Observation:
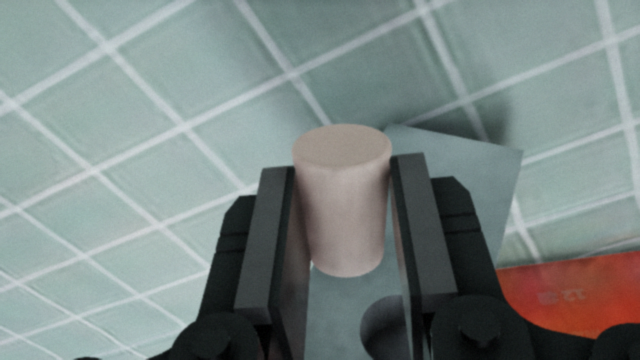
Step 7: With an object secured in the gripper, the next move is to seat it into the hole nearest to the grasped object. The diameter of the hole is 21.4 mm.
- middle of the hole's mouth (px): (401, 330)
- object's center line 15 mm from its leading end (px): (343, 196)
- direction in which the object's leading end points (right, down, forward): [0.06, 0.86, 0.51]
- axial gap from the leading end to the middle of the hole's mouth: 32 mm
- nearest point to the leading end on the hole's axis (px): (405, 256)
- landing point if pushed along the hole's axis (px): (351, 327)

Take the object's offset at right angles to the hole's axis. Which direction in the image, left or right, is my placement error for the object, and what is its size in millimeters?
Left, 13 mm

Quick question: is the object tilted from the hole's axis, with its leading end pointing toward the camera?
yes

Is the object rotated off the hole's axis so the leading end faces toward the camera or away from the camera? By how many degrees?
14° toward
